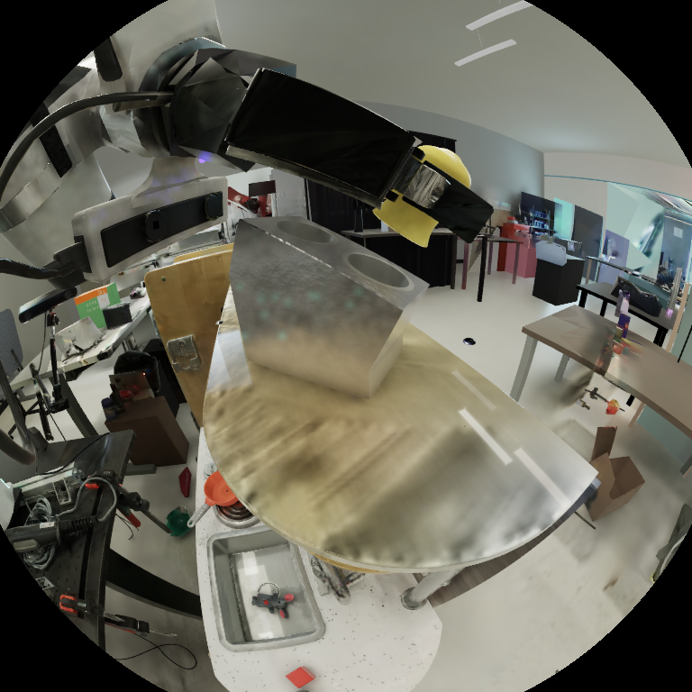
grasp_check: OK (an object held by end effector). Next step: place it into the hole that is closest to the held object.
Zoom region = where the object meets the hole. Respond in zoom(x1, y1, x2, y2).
zoom(290, 100, 530, 340)
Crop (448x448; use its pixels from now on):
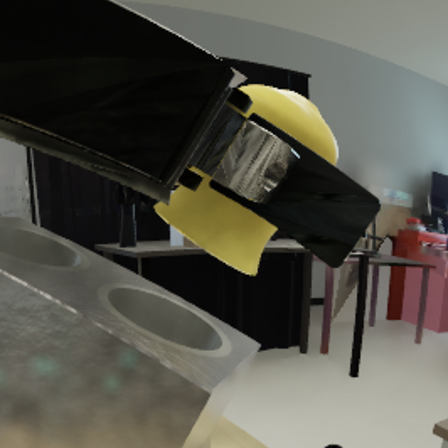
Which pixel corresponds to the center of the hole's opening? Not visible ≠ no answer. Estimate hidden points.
[166, 316]
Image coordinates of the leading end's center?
[205, 240]
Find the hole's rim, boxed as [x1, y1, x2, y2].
[107, 288, 222, 350]
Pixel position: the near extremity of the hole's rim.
[157, 335]
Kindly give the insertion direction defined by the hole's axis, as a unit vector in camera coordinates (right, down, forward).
[-0.35, 0.74, 0.58]
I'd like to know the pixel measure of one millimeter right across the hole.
3.6
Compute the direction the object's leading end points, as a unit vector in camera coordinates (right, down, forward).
[-0.49, 0.66, 0.57]
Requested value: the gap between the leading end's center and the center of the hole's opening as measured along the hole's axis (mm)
23.8 mm
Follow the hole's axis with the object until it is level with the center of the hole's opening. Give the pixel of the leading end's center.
[171, 312]
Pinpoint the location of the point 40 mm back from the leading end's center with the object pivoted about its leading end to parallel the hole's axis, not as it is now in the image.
[264, 114]
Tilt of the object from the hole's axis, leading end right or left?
left
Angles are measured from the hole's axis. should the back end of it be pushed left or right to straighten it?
left
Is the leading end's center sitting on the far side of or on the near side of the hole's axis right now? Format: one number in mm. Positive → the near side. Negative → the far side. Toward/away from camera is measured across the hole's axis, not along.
-6.4
